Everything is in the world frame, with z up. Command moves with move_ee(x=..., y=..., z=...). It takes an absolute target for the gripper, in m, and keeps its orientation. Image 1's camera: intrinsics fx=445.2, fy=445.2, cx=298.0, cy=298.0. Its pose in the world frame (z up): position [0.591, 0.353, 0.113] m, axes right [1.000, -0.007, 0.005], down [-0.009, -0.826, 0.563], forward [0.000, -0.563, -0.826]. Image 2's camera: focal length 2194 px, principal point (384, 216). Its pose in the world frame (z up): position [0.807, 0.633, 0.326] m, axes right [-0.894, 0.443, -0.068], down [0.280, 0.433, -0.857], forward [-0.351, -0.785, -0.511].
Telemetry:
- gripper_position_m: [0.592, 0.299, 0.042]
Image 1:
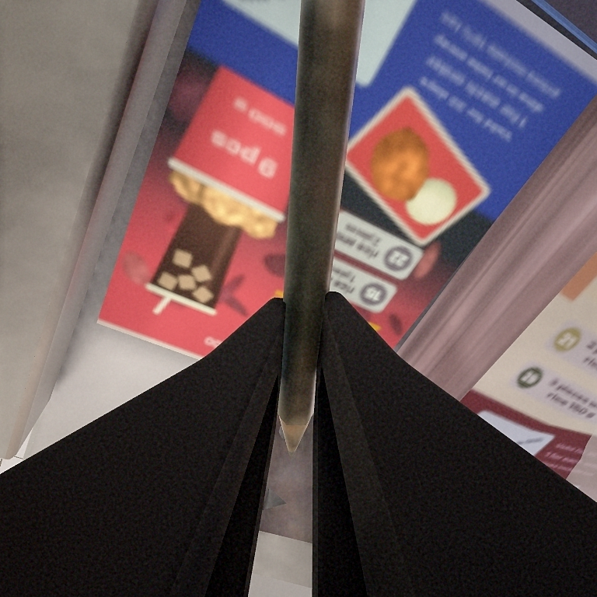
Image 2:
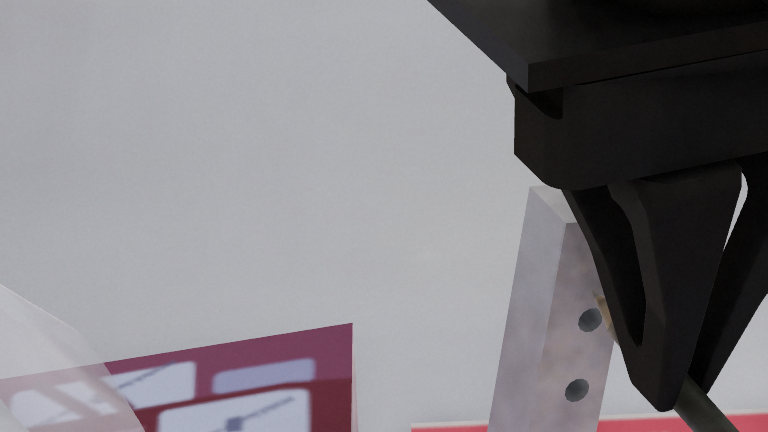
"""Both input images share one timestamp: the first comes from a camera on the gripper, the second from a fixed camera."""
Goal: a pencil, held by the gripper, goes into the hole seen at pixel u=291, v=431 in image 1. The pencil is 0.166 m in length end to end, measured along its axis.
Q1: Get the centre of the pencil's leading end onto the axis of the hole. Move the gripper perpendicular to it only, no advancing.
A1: move_ee(x=0.592, y=0.299, z=0.033)
